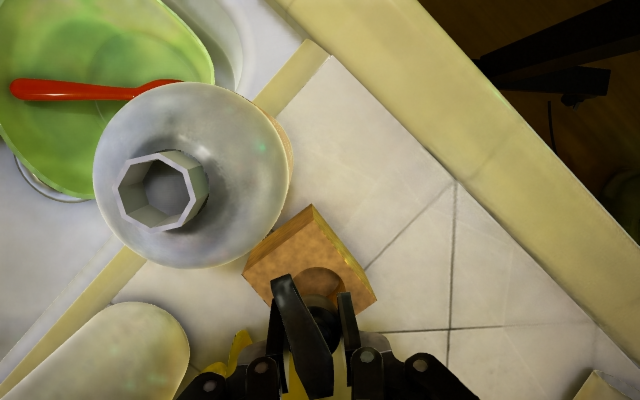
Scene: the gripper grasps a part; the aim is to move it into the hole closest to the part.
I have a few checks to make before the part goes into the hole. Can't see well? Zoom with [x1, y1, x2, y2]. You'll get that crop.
[150, 180, 370, 400]
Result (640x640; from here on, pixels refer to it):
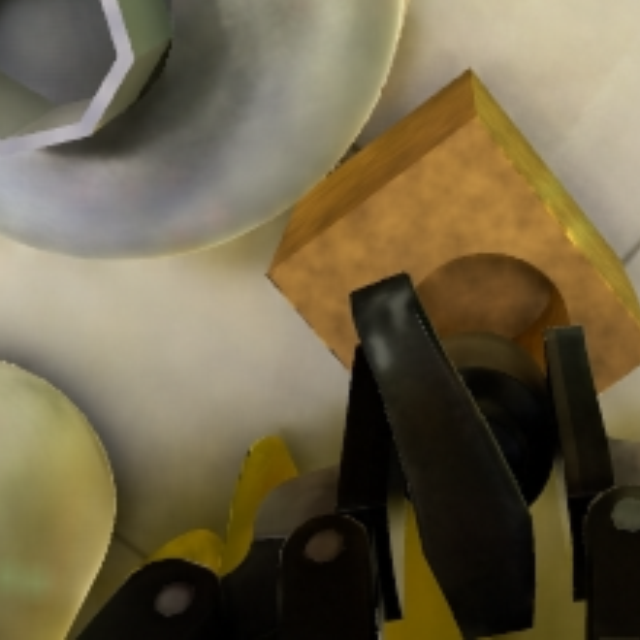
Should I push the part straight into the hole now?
No. Swing the part's tail end 9.4° farther from the camera, pivoting on its leading end. Shift the part 3.0 mm right and 5.7 mm closer to the camera. Then push it straight in.
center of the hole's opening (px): (485, 334)
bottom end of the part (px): (474, 406)
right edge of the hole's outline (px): (570, 326)
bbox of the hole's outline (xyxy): [399, 252, 570, 413]
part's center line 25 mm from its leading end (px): (475, 460)
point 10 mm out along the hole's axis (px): (487, 357)
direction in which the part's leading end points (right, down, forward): [-0.03, -0.01, 1.00]
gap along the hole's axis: 16.6 mm
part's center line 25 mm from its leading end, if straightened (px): (479, 486)
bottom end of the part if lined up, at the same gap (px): (489, 374)
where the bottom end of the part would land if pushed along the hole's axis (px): (471, 363)
